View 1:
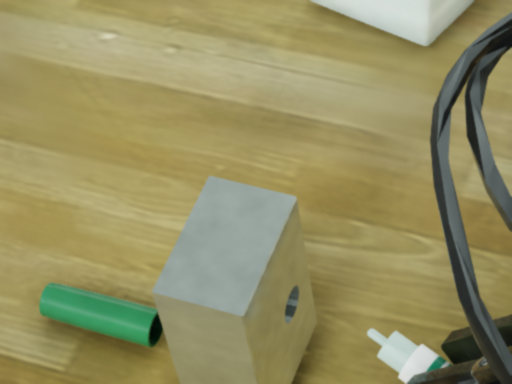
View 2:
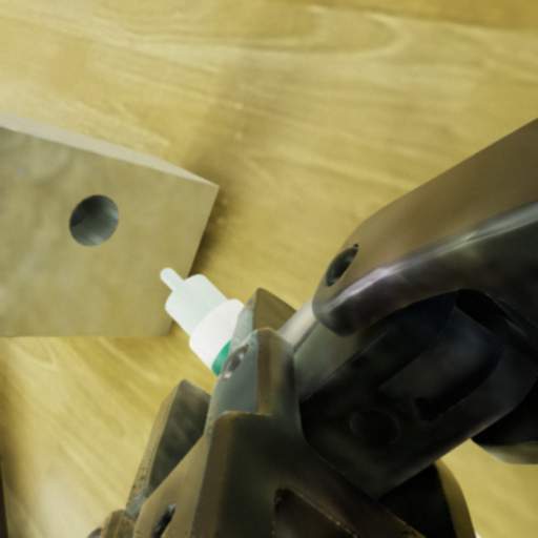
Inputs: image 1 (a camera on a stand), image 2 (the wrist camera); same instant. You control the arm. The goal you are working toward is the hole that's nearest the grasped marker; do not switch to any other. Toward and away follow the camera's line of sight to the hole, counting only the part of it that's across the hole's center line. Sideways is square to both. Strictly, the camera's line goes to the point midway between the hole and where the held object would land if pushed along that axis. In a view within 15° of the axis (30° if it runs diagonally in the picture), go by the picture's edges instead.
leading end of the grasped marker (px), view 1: (368, 330)
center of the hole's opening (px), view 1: (292, 304)
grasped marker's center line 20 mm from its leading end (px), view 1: (415, 364)
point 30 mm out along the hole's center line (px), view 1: (374, 325)
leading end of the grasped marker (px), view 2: (163, 270)
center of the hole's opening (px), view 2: (94, 221)
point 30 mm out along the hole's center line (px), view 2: (163, 267)
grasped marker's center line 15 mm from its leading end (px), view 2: (206, 315)
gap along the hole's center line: 2.81 cm
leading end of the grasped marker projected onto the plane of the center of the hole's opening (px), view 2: (99, 227)
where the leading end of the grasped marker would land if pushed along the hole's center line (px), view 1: (291, 310)

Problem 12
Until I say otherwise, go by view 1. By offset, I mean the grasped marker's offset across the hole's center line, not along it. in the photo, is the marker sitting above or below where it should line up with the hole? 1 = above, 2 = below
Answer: 2

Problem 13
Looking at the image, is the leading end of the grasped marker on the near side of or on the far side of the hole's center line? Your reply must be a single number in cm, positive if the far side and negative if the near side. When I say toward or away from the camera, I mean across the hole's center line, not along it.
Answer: 0.08

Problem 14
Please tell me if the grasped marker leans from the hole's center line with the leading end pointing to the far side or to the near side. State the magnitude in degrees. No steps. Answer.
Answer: near side, 3°

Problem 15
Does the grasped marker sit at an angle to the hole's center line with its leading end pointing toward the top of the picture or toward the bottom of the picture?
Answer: up
